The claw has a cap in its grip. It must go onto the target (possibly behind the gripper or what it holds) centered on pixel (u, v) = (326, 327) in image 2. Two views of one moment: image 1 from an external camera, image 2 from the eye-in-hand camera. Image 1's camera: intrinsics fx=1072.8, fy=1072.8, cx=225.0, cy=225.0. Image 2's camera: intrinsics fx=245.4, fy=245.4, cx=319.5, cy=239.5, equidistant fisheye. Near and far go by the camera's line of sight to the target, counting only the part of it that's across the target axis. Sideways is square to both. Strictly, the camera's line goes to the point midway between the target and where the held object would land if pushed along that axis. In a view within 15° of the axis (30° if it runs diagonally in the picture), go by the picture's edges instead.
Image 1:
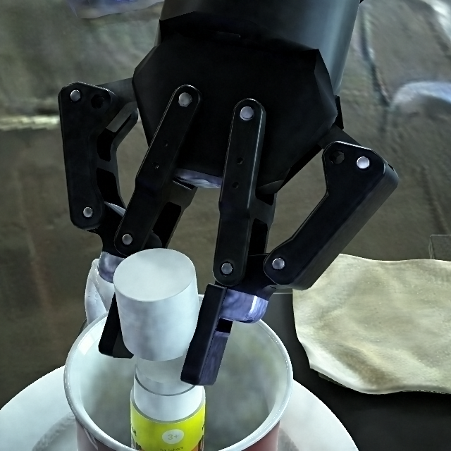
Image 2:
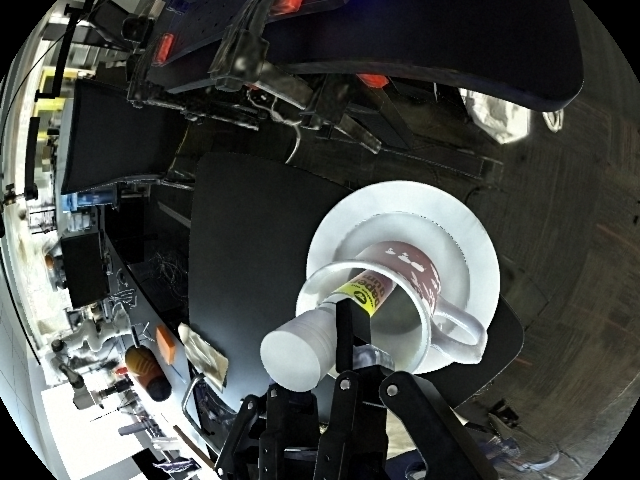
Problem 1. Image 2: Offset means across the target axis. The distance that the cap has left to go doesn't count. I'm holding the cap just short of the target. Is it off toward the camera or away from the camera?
It's off toward the camera.
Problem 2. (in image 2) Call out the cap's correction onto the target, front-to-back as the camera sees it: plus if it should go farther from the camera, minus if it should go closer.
+2.6 mm
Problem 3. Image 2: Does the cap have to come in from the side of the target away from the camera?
No
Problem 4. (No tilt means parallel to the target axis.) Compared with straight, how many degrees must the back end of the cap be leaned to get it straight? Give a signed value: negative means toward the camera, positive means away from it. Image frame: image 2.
+6°
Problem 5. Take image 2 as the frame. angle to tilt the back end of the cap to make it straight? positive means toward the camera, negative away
-6°
